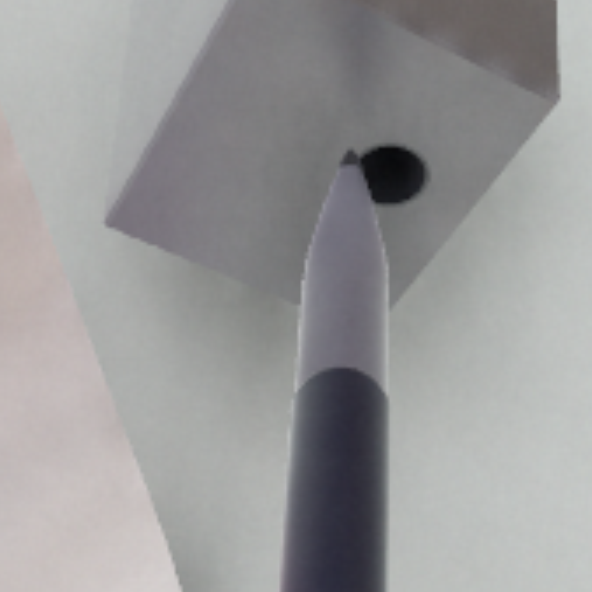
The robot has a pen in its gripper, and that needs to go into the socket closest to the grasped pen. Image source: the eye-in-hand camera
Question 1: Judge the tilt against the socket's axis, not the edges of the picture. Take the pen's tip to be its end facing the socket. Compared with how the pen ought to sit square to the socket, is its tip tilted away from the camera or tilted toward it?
Away from the camera
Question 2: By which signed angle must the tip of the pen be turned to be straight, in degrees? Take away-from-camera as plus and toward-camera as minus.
-11°
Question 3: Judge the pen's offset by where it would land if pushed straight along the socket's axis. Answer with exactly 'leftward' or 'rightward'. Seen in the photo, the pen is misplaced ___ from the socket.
leftward
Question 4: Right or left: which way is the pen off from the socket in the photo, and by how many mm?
Left, 4.1 mm
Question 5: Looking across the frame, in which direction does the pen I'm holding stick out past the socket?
To the left.
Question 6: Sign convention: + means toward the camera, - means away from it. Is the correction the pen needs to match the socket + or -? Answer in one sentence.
The correction is -.
